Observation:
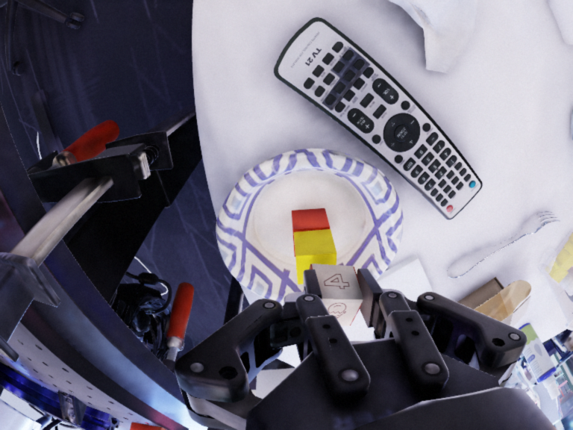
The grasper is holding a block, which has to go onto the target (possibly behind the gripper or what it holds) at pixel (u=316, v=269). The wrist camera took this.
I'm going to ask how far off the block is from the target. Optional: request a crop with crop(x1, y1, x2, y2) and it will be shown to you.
crop(270, 230, 400, 360)
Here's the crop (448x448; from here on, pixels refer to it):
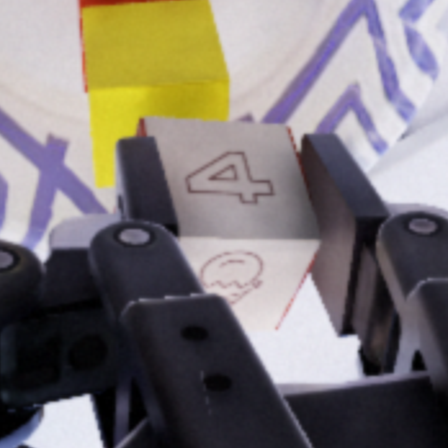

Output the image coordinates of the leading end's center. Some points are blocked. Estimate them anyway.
(198, 170)

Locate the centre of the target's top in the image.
(161, 137)

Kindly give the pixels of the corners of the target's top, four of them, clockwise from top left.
(87, 92), (231, 78), (227, 177), (96, 190)

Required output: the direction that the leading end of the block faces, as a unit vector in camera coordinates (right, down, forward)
[-0.04, -0.55, 0.84]

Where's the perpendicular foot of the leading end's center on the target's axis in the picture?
(168, 189)

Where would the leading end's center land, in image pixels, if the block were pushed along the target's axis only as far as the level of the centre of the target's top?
(188, 119)

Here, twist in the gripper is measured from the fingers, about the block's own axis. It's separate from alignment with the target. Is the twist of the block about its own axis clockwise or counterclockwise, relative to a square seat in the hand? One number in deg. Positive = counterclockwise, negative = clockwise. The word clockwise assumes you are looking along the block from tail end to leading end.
-8

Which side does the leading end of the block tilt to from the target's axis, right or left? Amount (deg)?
1° left

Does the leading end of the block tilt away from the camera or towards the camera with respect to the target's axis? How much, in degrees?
0°

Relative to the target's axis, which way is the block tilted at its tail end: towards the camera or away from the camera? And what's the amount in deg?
0°

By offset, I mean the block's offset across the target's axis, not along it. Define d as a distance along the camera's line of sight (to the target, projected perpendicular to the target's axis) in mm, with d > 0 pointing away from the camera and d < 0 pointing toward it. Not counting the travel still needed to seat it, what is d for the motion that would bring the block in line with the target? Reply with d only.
3.9

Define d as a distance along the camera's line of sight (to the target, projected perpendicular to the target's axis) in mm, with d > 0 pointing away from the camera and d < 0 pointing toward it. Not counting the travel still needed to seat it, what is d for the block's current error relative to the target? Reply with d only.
-3.9

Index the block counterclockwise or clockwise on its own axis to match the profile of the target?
counterclockwise

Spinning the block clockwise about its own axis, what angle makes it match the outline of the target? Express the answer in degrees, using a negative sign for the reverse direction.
-13
